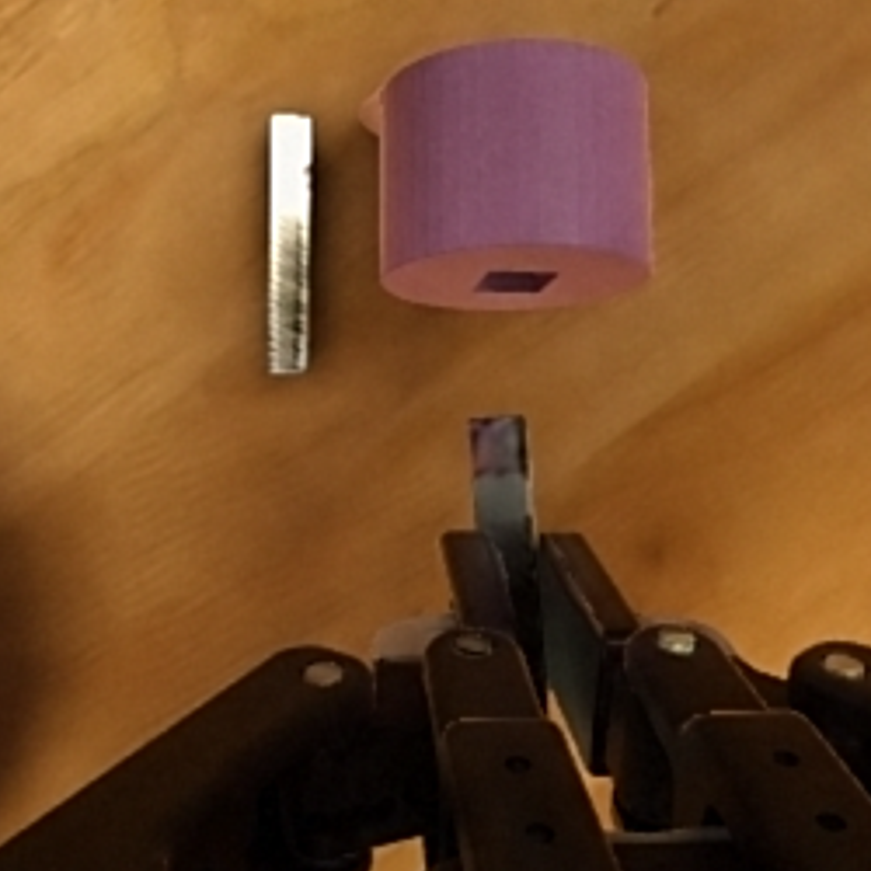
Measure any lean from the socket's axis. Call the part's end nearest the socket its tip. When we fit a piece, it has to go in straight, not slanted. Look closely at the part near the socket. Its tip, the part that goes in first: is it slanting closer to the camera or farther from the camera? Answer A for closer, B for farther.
B

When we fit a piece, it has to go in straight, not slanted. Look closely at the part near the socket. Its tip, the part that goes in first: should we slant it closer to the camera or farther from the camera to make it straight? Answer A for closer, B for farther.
A

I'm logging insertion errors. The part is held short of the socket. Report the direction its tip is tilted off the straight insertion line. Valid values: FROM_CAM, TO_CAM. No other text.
FROM_CAM

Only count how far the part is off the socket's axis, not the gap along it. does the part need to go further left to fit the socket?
no

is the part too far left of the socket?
yes

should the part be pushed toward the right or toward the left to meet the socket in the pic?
toward the right
